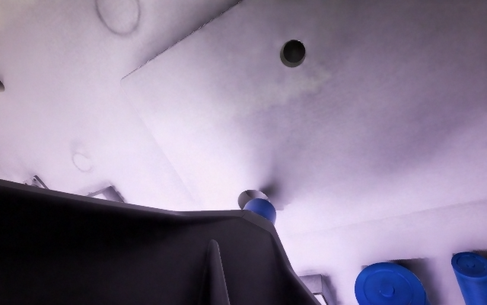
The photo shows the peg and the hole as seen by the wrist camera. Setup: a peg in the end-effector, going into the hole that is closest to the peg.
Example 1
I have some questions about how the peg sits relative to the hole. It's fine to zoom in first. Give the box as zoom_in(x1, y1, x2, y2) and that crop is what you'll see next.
zoom_in(210, 180, 310, 280)
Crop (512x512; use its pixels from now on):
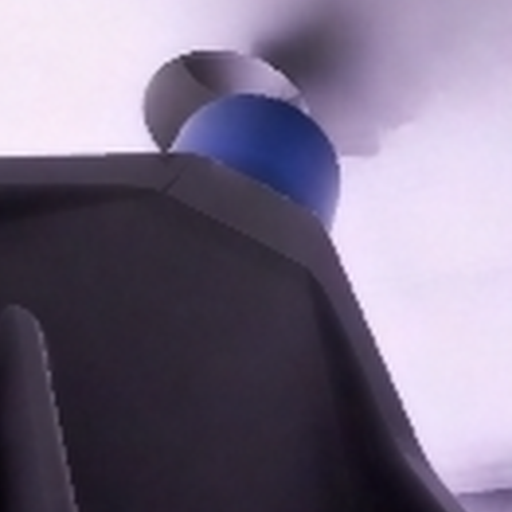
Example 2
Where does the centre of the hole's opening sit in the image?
(224, 121)
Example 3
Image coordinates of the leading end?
(256, 172)
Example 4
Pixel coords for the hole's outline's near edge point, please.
(241, 55)
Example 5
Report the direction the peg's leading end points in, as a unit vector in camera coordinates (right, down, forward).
[0.24, -0.18, 0.95]
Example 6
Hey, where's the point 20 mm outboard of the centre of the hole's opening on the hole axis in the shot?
(181, 269)
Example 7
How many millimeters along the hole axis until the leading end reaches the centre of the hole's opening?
8 mm
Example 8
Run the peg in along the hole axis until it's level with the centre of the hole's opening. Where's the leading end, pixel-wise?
(268, 121)
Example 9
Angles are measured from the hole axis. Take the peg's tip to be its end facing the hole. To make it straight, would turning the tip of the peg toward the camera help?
Yes
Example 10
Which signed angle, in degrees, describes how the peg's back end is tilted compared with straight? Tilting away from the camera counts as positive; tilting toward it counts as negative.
-16°
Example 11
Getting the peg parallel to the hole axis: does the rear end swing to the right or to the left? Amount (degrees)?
Right, 4 degrees
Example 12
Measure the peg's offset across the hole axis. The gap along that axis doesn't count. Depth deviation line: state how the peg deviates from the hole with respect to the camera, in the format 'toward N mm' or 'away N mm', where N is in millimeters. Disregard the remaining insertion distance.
toward 2 mm
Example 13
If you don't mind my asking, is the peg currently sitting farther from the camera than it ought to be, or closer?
closer
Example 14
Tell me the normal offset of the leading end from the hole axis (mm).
4 mm
